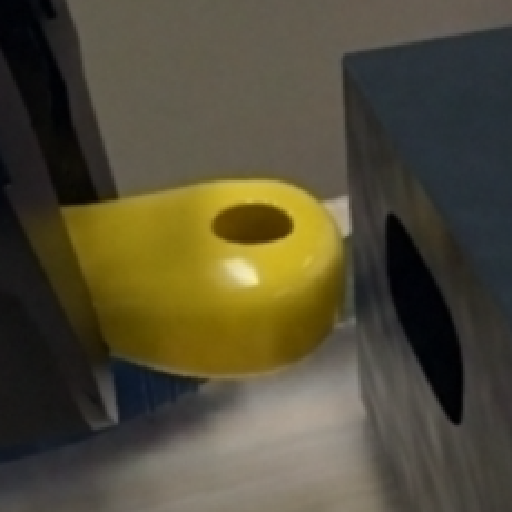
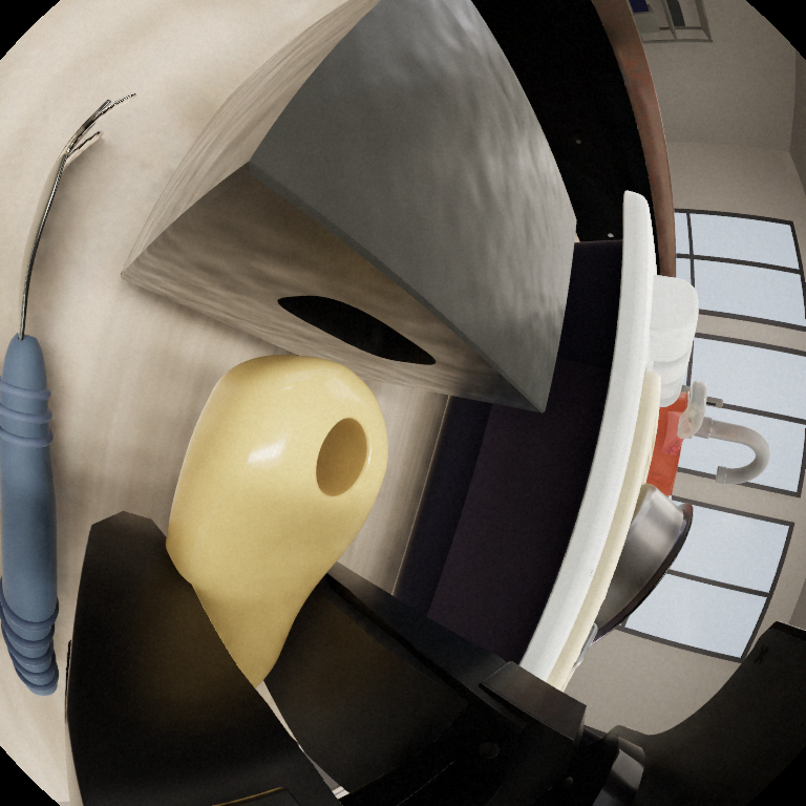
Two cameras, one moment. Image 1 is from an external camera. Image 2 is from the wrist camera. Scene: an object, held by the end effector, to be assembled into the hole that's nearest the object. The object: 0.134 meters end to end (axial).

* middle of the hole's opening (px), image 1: (421, 314)
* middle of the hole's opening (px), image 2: (361, 334)
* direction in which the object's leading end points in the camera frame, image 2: [0.32, -0.91, 0.26]
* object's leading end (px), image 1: (345, 267)
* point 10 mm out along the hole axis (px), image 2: (342, 393)
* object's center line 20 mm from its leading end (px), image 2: (276, 505)
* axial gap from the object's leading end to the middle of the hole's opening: 7.4 mm
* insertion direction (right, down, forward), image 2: [0.28, -0.96, 0.09]

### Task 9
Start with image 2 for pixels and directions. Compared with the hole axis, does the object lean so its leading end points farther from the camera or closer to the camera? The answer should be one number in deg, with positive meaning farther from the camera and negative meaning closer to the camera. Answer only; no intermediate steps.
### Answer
9

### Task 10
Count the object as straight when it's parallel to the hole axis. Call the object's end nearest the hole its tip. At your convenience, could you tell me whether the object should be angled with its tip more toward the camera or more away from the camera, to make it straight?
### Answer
Toward

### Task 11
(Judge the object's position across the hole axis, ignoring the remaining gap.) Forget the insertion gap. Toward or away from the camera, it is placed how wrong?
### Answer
Too much toward the camera

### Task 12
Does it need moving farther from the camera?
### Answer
Yes.

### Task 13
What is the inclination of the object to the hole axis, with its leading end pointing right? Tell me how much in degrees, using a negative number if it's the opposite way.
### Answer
5

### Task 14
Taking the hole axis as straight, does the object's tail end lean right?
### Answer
no
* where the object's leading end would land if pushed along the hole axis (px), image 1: (402, 255)
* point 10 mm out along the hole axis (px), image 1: (342, 331)
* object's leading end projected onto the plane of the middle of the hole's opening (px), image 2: (347, 316)
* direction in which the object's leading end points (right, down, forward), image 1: [1.00, -0.05, 0.09]
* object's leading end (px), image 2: (330, 366)
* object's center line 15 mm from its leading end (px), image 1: (224, 273)

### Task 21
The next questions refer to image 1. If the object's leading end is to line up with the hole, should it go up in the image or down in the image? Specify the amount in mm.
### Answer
7.6 mm down
